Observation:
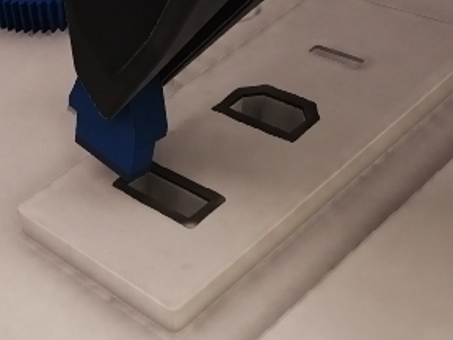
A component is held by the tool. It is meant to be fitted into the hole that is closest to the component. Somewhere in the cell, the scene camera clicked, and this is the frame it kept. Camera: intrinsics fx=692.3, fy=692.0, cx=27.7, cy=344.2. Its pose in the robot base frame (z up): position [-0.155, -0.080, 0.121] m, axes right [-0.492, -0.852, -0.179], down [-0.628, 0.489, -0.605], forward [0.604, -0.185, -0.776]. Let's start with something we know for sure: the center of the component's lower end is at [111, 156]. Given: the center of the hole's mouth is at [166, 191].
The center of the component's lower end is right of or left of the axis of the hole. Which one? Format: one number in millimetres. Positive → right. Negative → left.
-11.7
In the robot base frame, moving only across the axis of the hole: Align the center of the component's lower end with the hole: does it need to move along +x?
no
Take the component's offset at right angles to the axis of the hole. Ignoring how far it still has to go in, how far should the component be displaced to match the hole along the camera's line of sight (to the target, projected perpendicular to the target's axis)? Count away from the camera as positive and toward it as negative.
-5.2 mm
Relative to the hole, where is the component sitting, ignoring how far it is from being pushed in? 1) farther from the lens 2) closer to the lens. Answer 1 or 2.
1
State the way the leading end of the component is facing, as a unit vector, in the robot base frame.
[0.12, 0.14, -0.98]
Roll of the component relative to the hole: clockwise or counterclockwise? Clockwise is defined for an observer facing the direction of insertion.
clockwise
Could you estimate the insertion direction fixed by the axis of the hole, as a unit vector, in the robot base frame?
[0.00, 0.00, -1.00]
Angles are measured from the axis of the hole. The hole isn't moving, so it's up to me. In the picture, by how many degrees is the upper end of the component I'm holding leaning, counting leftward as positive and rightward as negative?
-11°
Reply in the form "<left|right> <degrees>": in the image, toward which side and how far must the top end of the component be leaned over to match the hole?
left 11
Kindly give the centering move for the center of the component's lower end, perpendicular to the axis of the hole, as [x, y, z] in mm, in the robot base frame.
[-10.8, -7.0, 0.0]
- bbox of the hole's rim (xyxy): [124, 166, 211, 218]
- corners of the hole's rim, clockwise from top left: [124, 183], [146, 166], [211, 200], [188, 218]
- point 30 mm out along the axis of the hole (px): [163, 70]
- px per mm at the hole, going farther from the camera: 2.9
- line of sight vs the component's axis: 52 deg
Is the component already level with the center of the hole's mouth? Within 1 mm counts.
no
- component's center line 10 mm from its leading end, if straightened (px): [107, 118]
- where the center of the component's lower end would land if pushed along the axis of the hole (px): [114, 182]
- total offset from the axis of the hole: 12.8 mm
